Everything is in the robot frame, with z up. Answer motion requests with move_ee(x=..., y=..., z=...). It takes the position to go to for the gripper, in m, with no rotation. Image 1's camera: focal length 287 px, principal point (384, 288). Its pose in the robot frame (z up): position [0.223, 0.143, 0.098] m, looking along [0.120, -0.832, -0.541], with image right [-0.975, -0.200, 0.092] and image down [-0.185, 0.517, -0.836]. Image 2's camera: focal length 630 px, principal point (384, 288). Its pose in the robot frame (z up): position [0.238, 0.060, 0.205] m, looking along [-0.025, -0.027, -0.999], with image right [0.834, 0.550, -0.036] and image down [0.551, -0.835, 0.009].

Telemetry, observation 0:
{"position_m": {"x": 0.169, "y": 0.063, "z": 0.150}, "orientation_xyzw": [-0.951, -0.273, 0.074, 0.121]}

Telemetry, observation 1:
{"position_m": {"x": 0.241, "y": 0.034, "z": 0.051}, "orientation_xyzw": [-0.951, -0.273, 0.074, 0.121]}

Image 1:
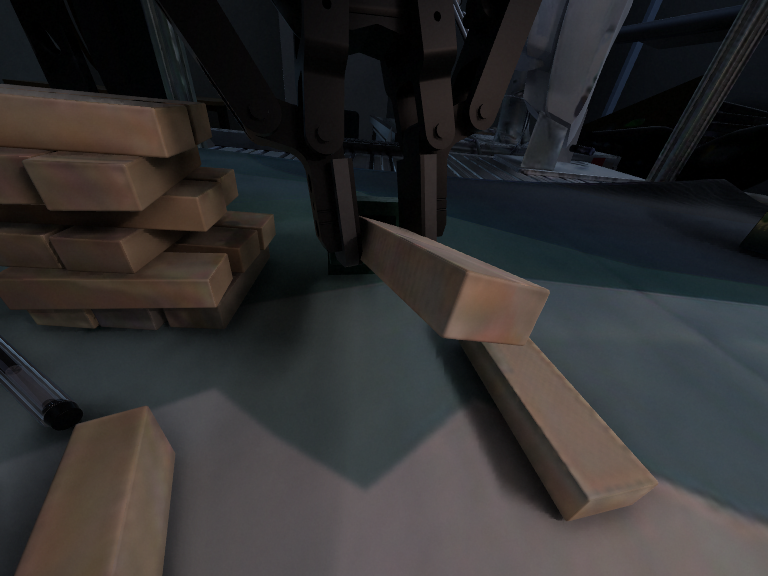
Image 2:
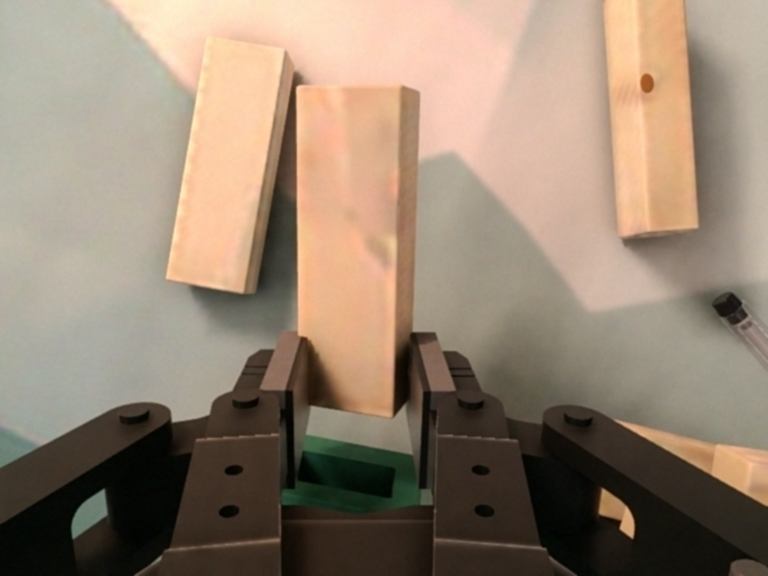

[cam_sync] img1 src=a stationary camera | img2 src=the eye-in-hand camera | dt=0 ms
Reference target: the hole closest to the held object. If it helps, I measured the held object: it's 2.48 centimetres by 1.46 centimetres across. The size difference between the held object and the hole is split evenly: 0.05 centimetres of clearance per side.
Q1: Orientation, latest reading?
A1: [-0.951, -0.273, 0.074, 0.121]
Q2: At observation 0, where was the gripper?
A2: {"x": 0.169, "y": 0.063, "z": 0.150}
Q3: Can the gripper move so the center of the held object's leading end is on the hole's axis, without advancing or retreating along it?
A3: move_ee(x=0.241, y=0.034, z=0.051)
